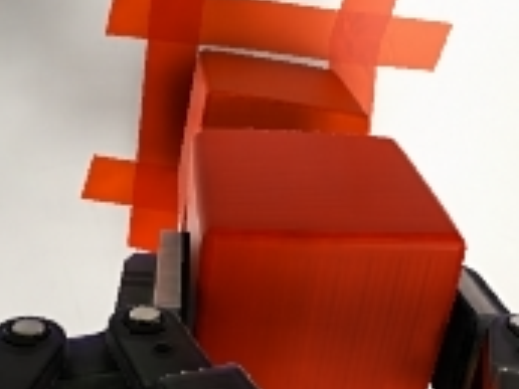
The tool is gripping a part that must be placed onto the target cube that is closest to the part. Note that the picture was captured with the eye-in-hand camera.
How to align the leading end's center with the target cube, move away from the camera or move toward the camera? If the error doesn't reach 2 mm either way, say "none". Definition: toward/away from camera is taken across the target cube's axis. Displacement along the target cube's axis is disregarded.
Away

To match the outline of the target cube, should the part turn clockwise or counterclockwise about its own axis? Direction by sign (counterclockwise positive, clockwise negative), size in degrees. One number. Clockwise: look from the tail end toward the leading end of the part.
-7

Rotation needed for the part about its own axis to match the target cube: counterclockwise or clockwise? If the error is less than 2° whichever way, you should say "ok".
Clockwise

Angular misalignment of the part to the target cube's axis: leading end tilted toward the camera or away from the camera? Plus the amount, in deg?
0°

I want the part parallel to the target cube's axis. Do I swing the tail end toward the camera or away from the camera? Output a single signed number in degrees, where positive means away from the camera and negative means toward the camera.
0

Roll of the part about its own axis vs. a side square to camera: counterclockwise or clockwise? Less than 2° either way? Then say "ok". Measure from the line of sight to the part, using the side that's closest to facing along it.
Clockwise

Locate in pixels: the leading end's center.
(287, 224)

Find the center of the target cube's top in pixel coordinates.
(274, 182)

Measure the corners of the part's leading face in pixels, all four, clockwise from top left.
(192, 124), (399, 134), (366, 309), (181, 305)

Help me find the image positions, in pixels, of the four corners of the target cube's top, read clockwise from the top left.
(206, 90), (373, 116), (333, 263), (179, 243)

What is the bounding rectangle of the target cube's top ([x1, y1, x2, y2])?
[179, 90, 373, 263]

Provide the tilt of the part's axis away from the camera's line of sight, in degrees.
30

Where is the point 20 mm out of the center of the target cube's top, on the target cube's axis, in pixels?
(283, 213)

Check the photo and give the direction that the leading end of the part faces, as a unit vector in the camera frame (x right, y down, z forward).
[0.06, -0.42, 0.91]

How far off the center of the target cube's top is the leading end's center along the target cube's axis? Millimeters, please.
36 mm

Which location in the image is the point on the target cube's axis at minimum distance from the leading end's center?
(292, 243)

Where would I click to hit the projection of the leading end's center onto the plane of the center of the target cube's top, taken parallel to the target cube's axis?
(270, 165)
